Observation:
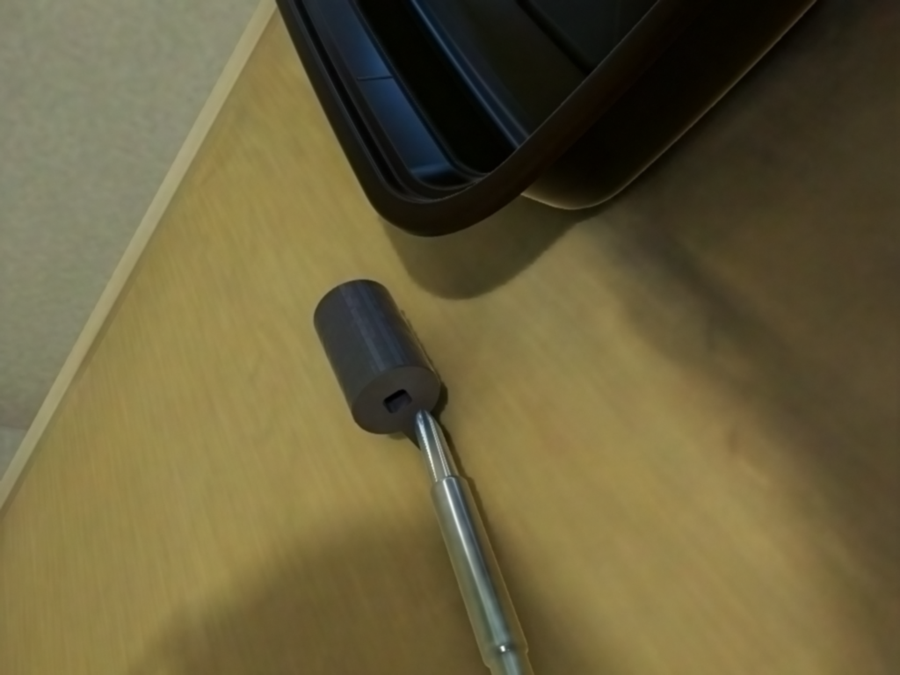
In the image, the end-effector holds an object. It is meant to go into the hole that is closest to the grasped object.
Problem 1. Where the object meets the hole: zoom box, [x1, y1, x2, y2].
[370, 330, 530, 490]
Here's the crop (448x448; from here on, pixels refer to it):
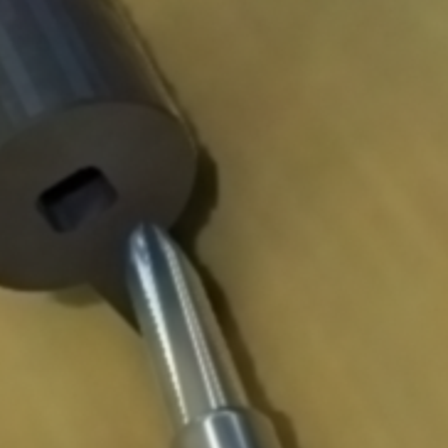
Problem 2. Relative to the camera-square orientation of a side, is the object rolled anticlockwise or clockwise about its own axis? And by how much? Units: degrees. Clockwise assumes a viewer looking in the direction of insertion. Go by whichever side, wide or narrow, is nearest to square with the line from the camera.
Anticlockwise, 14°
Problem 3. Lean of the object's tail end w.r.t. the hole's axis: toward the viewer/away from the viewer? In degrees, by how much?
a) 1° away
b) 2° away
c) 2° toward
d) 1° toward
c
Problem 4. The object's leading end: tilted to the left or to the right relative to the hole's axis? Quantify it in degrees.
Right, 6°
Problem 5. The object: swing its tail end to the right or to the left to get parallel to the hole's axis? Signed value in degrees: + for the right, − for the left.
6
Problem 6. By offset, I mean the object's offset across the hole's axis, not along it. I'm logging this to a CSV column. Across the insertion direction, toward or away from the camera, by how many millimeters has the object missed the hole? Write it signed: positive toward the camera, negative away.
-3.0
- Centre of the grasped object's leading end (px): (143, 223)
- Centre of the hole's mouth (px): (76, 200)
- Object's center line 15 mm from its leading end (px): (194, 369)
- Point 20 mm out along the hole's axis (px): (171, 391)
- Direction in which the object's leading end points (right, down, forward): [-0.27, -0.65, 0.71]
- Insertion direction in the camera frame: [-0.38, -0.62, 0.68]
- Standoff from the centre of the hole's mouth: 2.6 mm
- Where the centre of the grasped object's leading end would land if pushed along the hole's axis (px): (131, 200)
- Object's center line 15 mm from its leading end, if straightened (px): (216, 364)
